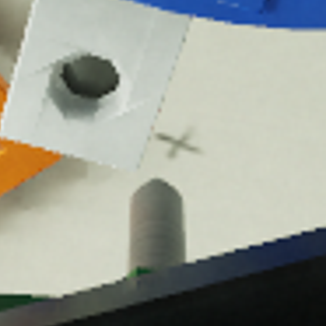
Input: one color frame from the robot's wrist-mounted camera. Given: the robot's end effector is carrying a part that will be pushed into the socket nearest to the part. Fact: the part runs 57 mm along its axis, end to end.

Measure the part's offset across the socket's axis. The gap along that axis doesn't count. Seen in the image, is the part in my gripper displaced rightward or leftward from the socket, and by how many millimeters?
Rightward, 8.3 mm

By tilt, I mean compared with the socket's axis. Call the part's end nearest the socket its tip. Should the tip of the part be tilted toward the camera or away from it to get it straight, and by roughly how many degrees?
Toward the camera, 4.9°

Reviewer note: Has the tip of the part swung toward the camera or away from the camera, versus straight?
The tip has swung 4.9° away from the camera.

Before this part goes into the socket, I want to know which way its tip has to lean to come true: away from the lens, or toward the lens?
Toward the lens

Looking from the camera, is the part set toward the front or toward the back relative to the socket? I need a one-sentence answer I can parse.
It is set toward the back.

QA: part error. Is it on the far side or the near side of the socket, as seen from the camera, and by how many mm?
Far side, 5.2 mm

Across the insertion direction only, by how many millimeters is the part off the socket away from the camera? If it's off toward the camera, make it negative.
+5.2 mm
